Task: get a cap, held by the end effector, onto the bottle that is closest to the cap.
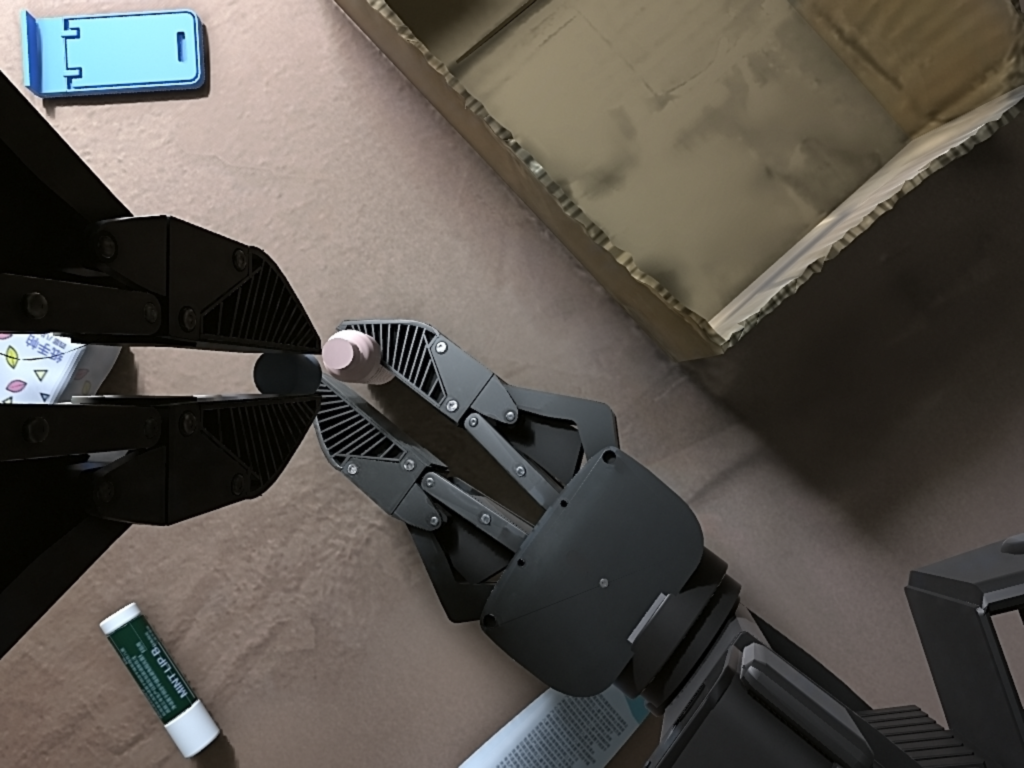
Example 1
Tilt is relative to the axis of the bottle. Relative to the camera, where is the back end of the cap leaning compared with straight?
Away from the camera

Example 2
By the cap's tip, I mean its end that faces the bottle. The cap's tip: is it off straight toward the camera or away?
Toward, by 14°.

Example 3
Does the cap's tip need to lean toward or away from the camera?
It needs to lean away from the camera.

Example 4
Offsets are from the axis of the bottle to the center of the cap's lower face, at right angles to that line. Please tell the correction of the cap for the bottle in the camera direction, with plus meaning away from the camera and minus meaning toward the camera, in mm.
-2.5 mm

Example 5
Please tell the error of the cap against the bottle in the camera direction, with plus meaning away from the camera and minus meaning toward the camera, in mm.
+2.5 mm

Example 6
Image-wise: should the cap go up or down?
Up

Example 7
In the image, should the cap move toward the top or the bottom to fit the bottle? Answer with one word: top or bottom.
top

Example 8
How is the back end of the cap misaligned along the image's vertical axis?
Tilted down

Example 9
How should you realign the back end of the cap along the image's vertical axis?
Tilt it up

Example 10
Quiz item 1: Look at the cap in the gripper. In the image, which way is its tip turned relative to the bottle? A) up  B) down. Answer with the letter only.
A
